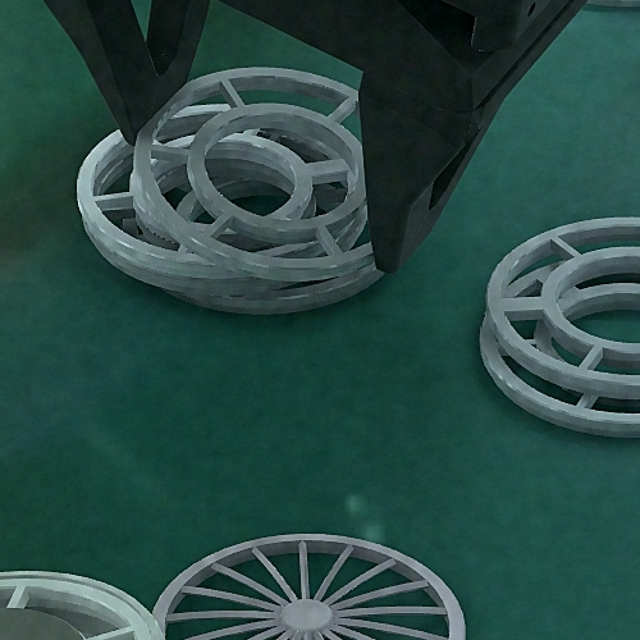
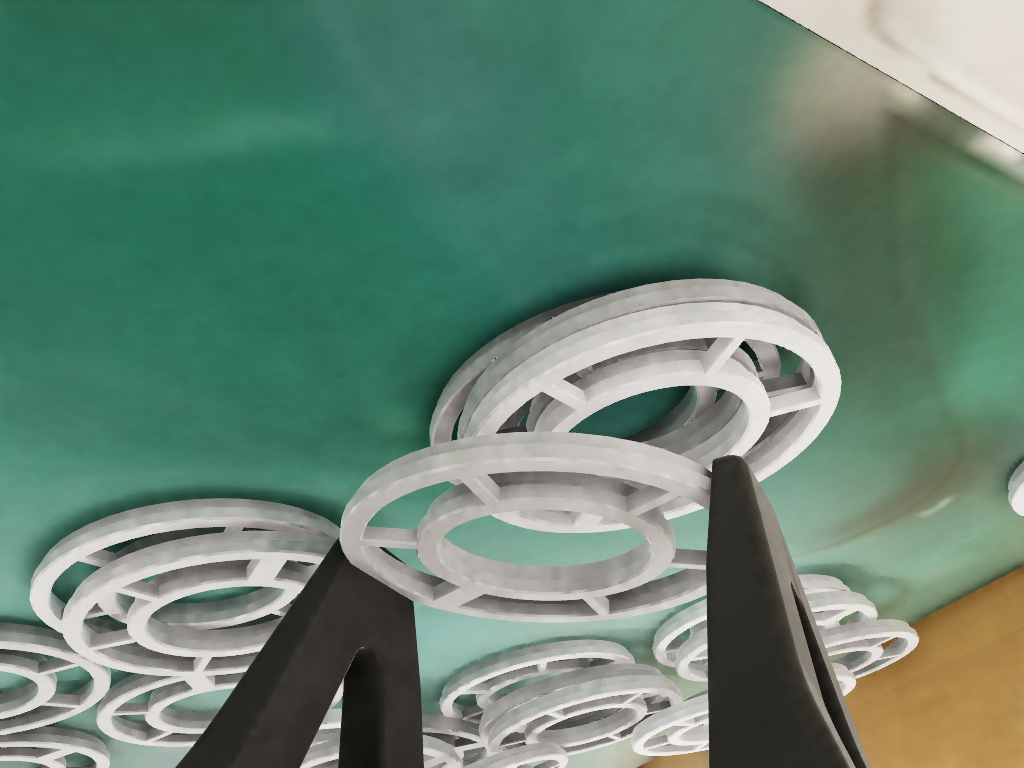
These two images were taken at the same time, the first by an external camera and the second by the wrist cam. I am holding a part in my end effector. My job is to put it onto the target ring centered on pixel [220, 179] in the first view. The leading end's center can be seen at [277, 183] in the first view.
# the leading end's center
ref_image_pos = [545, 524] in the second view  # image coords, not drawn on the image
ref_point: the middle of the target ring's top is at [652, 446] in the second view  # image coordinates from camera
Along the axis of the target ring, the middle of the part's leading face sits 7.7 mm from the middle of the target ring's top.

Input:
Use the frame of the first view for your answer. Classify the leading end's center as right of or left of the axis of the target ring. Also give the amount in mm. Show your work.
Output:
Leading end at [277, 183], target ring at [220, 179]
Gap along the axis ≈ 7.7 mm
Pushed straight on, it lands at [278, 218]
Its miss has a component of 56.9 px right
Scale that way ≈ 5.51 px/mm
Offset = 56.9 / 5.51 = 10.3 mm
So: Right, 10.3 mm

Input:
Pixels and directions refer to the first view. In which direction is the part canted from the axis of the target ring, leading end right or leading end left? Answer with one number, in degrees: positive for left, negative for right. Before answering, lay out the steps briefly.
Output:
Leading end at [277, 183]
10 mm back along its center line: [284, 142]
If it were straight, that would be at [276, 136]
The difference has a component of 7.8 px right
At about 5.61 px/mm, that's 7.8 / 5.61 = 1.4 mm
Its rear end leans asin(1.4 / 10) = 8° that way, so its leading end points left
So: +8

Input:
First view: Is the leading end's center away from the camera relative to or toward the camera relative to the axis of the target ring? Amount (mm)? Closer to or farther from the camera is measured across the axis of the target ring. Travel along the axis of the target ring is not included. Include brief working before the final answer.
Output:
The first view: leading end at [277, 183], target ring at [220, 179]
The second view: leading end at [545, 524], target ring at [652, 446]
Let g be the gap along the axis, d the offset away from the first view's camera, and s the offset to the right in the first view
s ≈ 10.3 mm
In the first view it looks -0.8 mm out along the axis: 0.84 g + 0.55 d = -0.8
In the second view it looks -16.5 mm across the axis (right is positive): 0.67 d - 0.74 s = -16.5
Solving: g = 7.7 mm, d = -13.3 mm
So: Toward, 13.3 mm

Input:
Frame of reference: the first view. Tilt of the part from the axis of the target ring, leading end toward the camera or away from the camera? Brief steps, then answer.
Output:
Leading end at [277, 183]
10 mm back along its center line: [284, 142]
If it were straight, that would be at [276, 136]
The difference has a component of 5.4 px toward the camera
At about 3.03 px/mm, that's 5.4 / 3.03 = 1.8 mm
Its rear end leans asin(1.8 / 10) = 10° that way, so its leading end points away from the camera
So: Away

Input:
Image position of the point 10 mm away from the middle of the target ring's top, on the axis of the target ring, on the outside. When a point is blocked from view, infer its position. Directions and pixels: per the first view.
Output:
[219, 133]

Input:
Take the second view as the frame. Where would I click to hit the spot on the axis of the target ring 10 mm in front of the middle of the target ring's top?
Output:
[674, 511]

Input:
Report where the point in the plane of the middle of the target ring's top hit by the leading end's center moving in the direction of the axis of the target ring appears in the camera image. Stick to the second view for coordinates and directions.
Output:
[532, 474]
